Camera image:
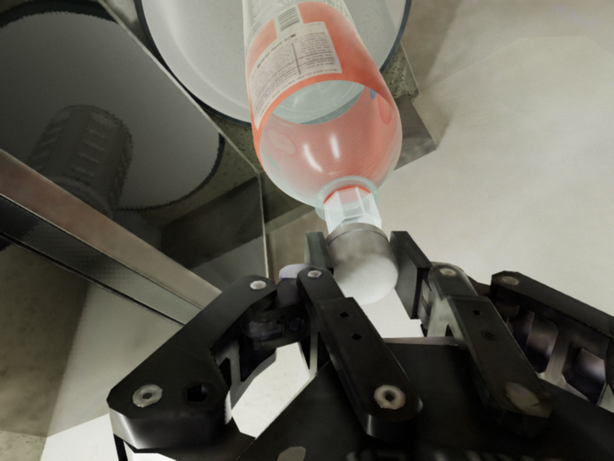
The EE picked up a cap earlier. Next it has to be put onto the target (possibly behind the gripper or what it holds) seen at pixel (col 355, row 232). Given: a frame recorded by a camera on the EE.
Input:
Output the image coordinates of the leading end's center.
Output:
(354, 250)
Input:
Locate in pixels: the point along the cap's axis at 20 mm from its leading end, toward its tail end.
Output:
(363, 280)
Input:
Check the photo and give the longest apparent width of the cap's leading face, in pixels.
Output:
69 px
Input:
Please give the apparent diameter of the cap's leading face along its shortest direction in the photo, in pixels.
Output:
53 px
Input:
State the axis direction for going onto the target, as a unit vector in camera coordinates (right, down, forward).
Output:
[-0.13, -0.74, 0.66]
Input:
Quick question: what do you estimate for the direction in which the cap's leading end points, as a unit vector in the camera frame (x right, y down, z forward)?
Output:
[-0.07, -0.58, 0.81]
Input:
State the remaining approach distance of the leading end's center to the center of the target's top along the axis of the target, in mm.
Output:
9 mm
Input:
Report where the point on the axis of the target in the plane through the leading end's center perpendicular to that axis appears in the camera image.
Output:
(359, 246)
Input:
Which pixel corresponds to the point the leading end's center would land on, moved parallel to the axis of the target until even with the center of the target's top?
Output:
(351, 236)
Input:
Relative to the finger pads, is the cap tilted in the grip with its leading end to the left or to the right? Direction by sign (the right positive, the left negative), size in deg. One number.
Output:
-1
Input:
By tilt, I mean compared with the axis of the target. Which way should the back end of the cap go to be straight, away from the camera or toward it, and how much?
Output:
Away from the camera, 13 degrees.
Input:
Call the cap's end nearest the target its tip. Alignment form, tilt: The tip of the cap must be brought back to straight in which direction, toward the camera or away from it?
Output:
The tip must be brought back 13° toward the camera.
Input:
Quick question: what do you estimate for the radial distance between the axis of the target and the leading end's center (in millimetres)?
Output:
3 mm
